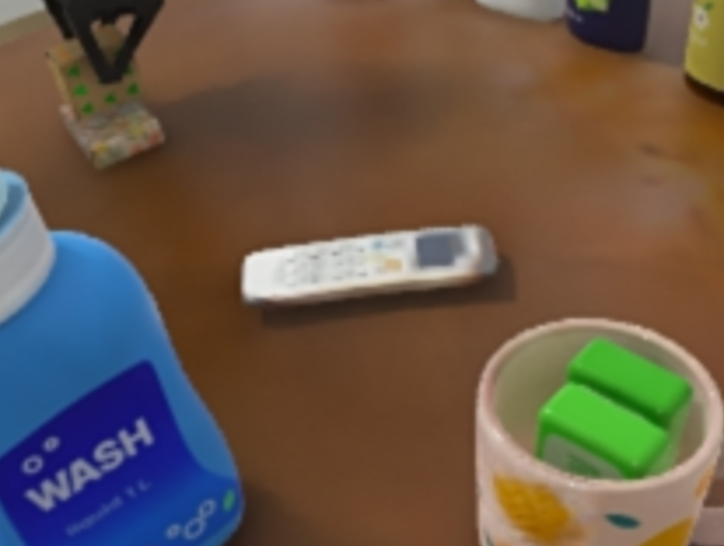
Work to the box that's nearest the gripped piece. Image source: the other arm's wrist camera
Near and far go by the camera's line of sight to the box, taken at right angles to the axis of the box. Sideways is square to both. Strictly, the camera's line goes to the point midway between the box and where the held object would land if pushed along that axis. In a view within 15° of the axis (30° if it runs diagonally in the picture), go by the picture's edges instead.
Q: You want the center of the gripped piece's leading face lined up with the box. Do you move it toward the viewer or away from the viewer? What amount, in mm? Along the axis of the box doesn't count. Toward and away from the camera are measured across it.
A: Unclear from this view: probably between 40 mm toward and 10 mm toward. I'd look again from closer, or from another side.
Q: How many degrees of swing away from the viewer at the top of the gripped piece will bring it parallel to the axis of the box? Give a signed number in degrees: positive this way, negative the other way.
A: -1.9
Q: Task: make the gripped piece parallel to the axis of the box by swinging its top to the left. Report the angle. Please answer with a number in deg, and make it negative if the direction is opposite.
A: 0.0
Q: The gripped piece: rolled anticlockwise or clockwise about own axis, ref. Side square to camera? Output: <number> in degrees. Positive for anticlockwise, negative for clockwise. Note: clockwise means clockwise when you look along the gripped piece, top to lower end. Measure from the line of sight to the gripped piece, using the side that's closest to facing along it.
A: 7.5
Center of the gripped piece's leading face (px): (105, 98)
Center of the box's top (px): (105, 113)
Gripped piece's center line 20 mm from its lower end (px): (98, 78)
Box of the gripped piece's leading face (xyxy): [64, 76, 147, 122]
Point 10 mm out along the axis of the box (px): (102, 103)
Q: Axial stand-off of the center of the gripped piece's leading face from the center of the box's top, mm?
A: Can't tell exactly at this size: probably 0 to 15 mm. A closer look would settle it.
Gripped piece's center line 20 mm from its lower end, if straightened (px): (98, 79)
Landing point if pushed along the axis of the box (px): (107, 104)
